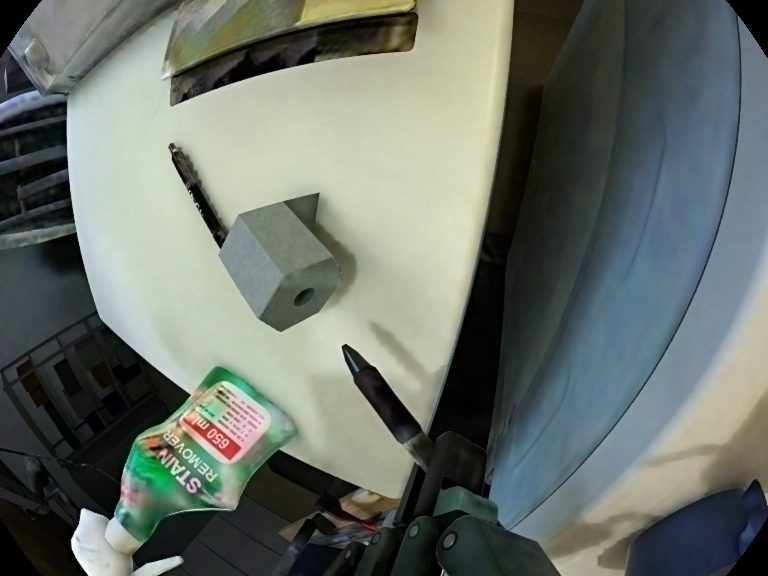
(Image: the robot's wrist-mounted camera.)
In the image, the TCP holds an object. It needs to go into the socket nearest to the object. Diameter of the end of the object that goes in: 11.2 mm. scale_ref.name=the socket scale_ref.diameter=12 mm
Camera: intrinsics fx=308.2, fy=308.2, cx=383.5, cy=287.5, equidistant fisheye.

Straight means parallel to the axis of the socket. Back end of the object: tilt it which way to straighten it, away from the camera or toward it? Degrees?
Away from the camera, 4°

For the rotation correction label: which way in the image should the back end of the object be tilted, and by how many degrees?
Right, 5°

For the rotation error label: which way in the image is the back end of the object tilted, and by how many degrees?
Left, 5°

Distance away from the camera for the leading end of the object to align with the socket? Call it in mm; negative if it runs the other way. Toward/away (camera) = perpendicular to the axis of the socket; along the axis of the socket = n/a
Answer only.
0

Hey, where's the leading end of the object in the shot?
(343, 345)

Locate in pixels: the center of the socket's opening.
(304, 297)

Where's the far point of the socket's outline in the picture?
(307, 301)

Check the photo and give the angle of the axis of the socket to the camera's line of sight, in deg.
63

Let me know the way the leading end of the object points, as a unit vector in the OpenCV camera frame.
[-0.58, -0.70, 0.41]

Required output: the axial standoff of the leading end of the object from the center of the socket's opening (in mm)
30

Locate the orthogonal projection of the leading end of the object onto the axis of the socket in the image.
(344, 345)

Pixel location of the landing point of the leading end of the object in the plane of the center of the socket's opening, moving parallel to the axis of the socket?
(304, 297)

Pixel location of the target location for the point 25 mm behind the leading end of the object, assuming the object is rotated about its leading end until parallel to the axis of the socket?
(382, 389)
